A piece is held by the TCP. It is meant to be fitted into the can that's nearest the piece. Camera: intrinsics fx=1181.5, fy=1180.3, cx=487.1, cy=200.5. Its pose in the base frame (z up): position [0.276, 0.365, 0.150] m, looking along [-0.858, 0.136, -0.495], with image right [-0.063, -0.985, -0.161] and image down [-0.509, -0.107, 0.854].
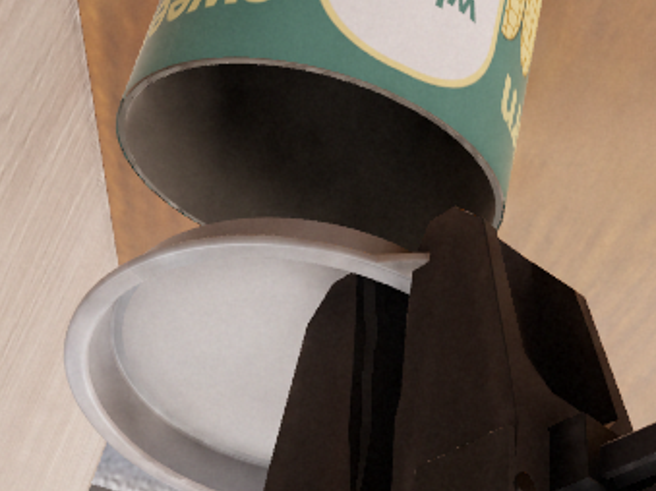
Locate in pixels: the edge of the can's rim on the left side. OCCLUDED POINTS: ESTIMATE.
x=123, y=128

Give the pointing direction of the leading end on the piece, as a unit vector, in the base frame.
[-0.27, 0.11, -0.96]

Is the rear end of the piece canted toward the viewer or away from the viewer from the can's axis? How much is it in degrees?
17° toward

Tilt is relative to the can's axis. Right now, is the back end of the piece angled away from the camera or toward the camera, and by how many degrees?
Toward the camera, 17 degrees

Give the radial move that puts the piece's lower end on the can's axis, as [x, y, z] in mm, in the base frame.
[-2.5, 7.7, 0.0]

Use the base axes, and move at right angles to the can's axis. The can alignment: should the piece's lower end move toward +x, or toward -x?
-x

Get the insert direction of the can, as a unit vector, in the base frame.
[0.00, 0.00, -1.00]

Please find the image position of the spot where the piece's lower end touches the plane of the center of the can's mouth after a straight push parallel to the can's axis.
x=354, y=175

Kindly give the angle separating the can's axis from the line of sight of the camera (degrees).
61

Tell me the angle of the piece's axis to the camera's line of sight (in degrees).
53

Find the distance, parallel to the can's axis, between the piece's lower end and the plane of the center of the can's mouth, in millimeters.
32 mm

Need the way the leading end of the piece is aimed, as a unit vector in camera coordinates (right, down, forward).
[0.07, -0.69, 0.72]

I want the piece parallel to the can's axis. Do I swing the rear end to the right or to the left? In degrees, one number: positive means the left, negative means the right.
1

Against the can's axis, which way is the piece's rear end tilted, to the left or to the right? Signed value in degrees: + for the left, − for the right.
-1

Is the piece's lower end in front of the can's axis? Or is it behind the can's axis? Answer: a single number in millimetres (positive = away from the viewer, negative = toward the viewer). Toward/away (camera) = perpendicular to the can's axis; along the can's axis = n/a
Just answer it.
-5

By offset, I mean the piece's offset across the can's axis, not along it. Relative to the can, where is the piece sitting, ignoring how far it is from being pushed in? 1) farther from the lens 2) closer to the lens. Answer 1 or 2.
2

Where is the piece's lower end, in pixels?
x=307, y=357

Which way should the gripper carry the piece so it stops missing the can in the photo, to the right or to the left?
It should carry it to the left.

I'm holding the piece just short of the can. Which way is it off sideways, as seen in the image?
Right.

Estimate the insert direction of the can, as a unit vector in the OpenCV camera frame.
[0.16, -0.85, 0.49]

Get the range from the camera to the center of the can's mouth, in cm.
19.8 cm

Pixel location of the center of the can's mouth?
x=311, y=178

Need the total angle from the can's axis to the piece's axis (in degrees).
17
